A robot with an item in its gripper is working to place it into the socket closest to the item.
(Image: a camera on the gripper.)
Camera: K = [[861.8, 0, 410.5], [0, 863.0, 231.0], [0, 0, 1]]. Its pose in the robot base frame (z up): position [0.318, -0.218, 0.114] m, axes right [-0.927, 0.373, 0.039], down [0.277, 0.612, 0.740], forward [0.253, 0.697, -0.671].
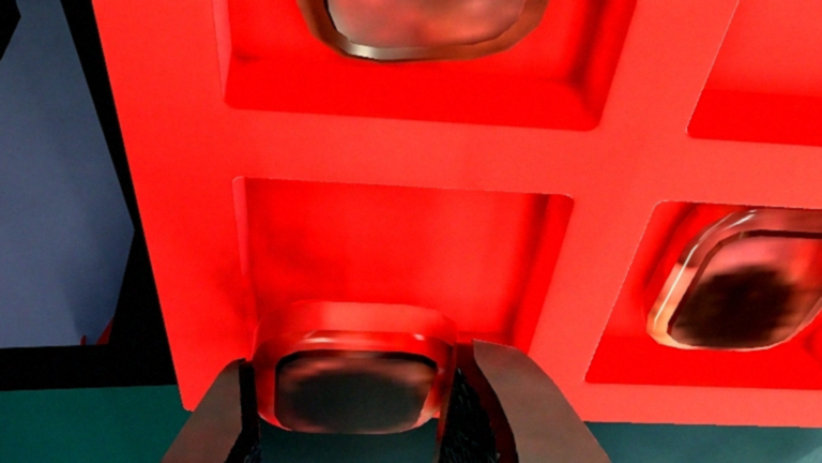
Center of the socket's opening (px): (396, 295)
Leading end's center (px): (352, 346)
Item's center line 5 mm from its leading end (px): (352, 373)
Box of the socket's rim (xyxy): [231, 177, 586, 382]
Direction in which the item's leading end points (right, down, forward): [-0.03, -0.83, 0.55]
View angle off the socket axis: 52°
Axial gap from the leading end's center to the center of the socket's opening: 6.1 mm
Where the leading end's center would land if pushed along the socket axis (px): (353, 317)
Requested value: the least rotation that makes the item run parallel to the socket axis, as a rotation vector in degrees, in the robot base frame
[8, -4, 0]
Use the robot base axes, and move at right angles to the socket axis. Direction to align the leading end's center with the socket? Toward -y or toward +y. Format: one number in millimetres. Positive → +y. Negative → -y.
-2.7
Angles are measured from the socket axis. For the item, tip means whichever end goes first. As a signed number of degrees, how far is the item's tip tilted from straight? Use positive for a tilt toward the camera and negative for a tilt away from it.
+9°
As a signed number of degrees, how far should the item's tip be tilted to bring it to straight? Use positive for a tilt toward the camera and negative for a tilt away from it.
-9°
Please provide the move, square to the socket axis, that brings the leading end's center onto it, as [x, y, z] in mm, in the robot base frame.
[-9.3, -2.7, 0.0]
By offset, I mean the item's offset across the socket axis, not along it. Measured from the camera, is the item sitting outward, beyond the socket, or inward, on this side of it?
Outward
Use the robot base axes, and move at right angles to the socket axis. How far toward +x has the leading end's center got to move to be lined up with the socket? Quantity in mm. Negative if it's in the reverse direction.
-9.3
